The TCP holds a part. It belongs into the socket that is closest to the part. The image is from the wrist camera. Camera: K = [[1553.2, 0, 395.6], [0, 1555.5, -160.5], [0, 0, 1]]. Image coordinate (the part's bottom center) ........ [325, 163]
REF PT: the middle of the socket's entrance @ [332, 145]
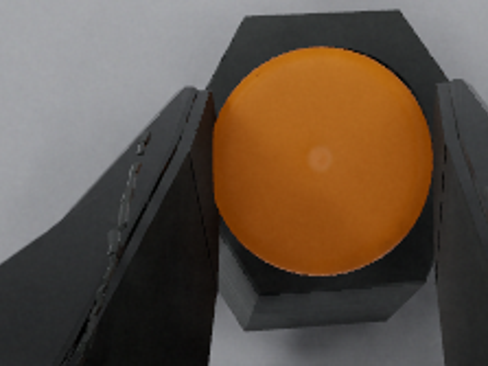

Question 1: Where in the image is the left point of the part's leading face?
[218, 160]
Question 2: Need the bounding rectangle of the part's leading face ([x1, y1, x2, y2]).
[218, 55, 432, 274]
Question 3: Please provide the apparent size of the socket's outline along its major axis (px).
203 px
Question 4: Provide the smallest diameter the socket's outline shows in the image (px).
199 px
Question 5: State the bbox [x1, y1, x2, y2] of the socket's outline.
[230, 46, 432, 248]
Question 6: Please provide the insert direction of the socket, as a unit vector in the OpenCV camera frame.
[-0.14, 0.41, 0.90]
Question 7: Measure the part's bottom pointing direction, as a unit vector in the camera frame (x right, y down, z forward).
[0.00, 0.24, 0.97]
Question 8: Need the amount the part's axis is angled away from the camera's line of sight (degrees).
3 degrees
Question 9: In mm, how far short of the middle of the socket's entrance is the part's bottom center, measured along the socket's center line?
Unclear from nearly end-on: probably 8 to 26 mm. A look from the side would help.
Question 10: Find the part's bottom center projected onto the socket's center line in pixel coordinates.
[347, 111]
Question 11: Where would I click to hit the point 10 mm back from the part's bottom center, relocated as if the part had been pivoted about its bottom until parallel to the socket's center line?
[335, 139]
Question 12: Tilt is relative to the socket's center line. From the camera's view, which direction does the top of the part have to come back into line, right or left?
Right
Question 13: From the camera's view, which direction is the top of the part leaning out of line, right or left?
Left
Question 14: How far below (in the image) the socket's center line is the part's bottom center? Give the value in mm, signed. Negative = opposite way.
5.2
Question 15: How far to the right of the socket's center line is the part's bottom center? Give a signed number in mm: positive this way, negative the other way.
-2.1
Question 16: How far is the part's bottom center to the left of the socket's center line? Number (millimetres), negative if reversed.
2.1
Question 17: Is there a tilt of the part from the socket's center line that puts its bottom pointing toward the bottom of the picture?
No
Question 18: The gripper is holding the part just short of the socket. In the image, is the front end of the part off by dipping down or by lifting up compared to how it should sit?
up
